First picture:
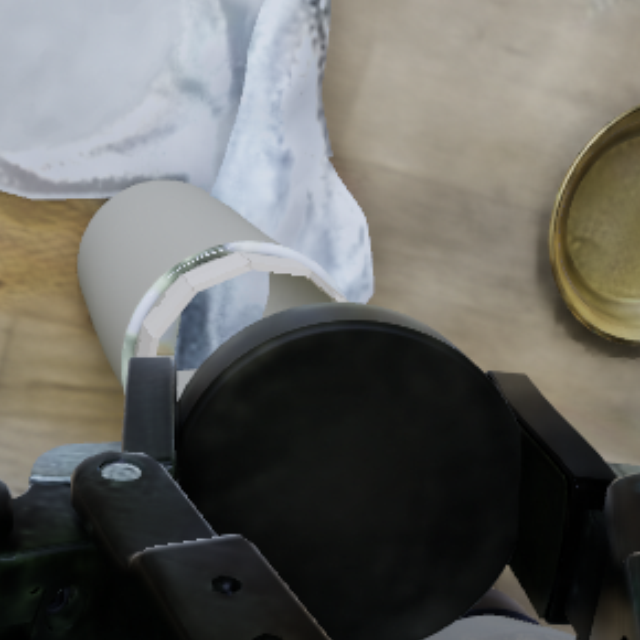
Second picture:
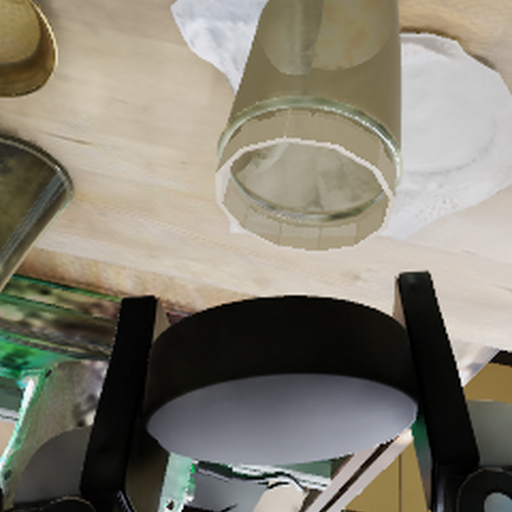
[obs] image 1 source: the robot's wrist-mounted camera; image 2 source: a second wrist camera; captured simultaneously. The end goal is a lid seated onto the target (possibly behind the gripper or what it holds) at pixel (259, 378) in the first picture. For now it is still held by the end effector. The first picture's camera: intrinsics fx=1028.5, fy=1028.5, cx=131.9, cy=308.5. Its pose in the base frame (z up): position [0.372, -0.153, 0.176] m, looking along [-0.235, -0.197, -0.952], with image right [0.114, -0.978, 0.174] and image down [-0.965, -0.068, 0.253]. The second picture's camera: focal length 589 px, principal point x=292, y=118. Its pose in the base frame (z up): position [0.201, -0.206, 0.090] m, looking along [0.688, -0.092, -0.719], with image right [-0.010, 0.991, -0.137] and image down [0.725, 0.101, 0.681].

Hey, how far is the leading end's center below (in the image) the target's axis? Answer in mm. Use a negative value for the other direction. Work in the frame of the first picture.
0.3

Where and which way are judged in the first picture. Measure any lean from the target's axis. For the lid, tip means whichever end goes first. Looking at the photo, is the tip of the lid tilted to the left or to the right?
To the right.

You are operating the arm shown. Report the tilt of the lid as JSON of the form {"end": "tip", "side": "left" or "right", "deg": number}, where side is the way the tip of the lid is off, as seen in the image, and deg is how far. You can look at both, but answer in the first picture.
{"end": "tip", "side": "right", "deg": 10}

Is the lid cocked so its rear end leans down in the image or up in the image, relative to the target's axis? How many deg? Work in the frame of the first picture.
Up, 3 deg

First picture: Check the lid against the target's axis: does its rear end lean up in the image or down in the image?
Up
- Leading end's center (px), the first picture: x=331, y=462
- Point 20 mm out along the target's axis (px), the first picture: x=293, y=416
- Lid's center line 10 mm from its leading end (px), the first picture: x=344, y=488
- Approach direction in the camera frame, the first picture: [-0.17, -0.25, 0.95]
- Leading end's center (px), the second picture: x=280, y=355
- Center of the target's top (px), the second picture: x=302, y=201
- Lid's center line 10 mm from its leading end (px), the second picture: x=282, y=408
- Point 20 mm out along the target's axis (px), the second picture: x=291, y=271
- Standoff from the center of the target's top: 39.3 mm
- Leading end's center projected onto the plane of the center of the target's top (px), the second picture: x=304, y=200
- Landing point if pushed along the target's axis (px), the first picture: x=256, y=380
